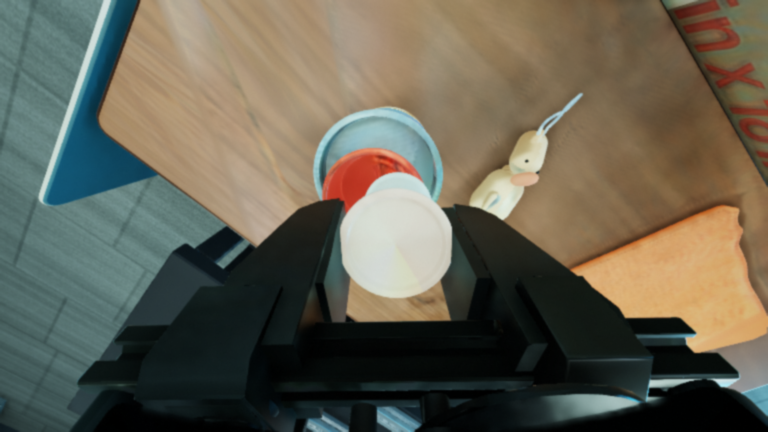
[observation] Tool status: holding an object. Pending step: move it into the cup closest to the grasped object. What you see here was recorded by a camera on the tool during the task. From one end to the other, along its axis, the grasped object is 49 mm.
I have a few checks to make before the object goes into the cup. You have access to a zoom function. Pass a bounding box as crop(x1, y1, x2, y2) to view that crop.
crop(240, 60, 470, 290)
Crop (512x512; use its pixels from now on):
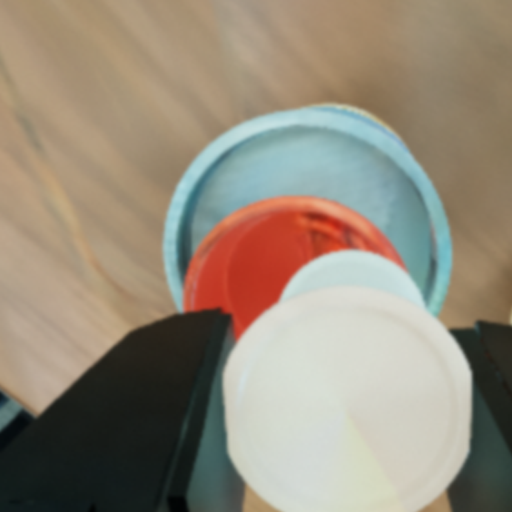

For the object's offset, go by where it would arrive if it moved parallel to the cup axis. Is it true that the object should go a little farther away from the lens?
Yes
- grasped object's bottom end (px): (350, 325)

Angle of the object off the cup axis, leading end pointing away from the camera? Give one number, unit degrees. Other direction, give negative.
+10

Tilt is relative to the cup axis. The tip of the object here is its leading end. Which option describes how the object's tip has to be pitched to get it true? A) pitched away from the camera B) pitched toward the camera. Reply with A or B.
B
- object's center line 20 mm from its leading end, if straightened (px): (346, 371)
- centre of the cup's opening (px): (296, 316)
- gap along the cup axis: 4.3 mm
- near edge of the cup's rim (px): (316, 211)
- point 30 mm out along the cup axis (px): (274, 385)
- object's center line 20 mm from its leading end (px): (349, 351)
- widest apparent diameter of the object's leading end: 150 px
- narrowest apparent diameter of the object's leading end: 146 px
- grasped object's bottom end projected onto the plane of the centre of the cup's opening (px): (351, 317)

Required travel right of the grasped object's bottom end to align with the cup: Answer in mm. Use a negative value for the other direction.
-10.9

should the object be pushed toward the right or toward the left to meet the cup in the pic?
toward the left
